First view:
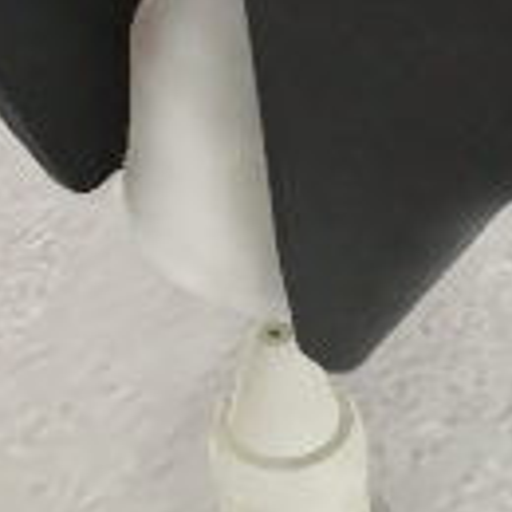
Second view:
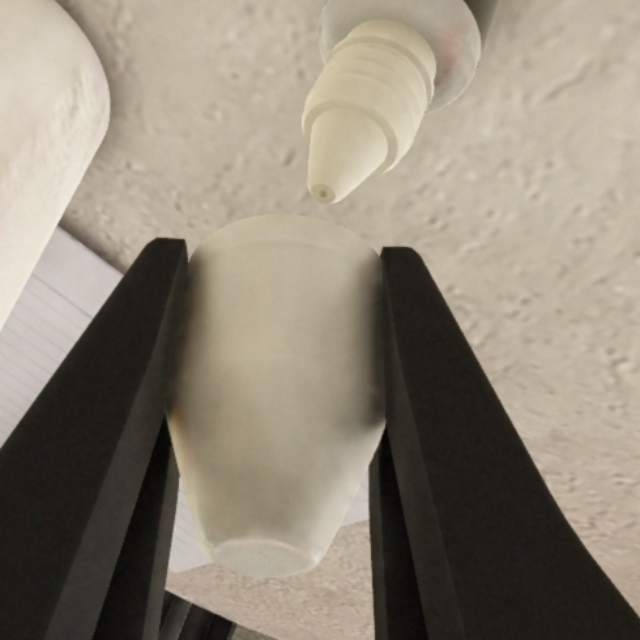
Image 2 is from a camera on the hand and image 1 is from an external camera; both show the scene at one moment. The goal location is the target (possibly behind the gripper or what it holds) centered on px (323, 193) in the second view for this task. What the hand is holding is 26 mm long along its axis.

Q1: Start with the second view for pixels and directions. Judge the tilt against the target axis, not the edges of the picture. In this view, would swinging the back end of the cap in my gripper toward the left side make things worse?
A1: No
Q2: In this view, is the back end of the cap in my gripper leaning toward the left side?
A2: No
